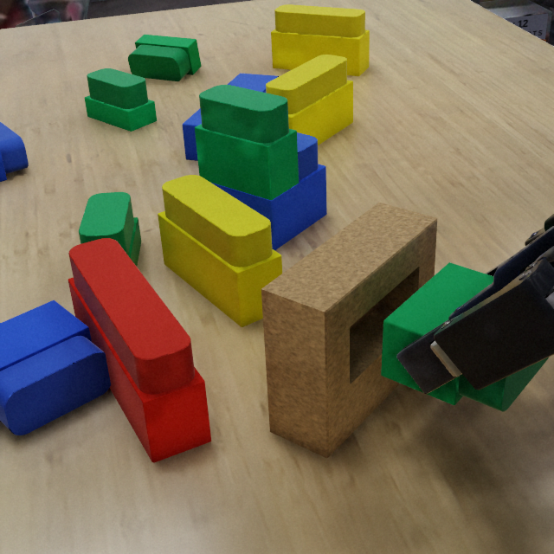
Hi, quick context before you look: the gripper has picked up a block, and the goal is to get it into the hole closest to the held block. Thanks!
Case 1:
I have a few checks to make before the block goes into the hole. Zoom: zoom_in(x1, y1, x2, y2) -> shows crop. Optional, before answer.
zoom_in(280, 160, 540, 420)
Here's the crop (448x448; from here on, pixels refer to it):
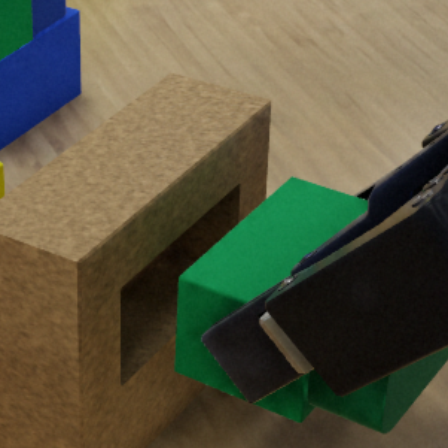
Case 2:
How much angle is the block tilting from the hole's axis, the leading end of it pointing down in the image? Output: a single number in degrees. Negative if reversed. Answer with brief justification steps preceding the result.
Leading end at (235, 271)
10 mm back along its center line: (267, 282)
If it were straight, that would be at (267, 282)
The difference has a component of 0.6 px down in the image
At about 3.64 px/mm, that's 0.6 / 3.64 = 0.2 mm
Its rear end leans asin(0.2 / 10) = 1° that way, so its leading end points up in the image
Answer: -1
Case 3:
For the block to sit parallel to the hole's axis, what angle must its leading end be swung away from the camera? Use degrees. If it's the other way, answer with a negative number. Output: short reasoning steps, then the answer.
Leading end at (235, 271)
10 mm back along its center line: (267, 282)
If it were straight, that would be at (267, 282)
The difference has a component of 0.1 px away from the camera
At about 1.35 px/mm, that's 0.1 / 1.35 = 0.1 mm
Its rear end leans asin(0.1 / 10) = 1° that way, so its leading end points towards the camera
Answer: 1
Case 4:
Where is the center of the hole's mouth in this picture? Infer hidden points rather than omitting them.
(182, 281)
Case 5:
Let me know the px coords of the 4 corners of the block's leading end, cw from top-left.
(178, 276), (292, 175), (284, 266), (173, 373)
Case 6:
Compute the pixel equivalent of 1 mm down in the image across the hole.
3.5
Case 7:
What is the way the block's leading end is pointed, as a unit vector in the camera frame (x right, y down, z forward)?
[-0.80, -0.30, 0.52]
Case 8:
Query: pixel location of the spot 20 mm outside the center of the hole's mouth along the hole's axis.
(244, 304)
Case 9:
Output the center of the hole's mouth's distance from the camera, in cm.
44.1 cm
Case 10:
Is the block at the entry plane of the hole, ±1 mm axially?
No
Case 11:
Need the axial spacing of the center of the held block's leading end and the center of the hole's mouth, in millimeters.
14.7 mm
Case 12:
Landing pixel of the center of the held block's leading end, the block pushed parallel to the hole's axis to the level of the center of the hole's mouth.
(189, 255)
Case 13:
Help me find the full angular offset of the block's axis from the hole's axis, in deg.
1 deg
